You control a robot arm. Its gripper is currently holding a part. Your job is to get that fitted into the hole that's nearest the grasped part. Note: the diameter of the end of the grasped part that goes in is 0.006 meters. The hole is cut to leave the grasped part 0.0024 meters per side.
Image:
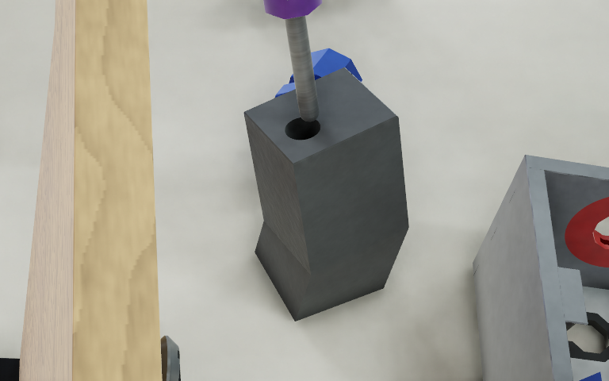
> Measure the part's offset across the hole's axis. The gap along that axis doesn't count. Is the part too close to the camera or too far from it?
Too far
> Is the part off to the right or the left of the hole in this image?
The right
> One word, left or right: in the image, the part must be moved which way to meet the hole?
left
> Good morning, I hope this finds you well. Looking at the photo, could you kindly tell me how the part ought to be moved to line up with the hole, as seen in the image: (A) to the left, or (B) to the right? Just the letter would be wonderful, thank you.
A
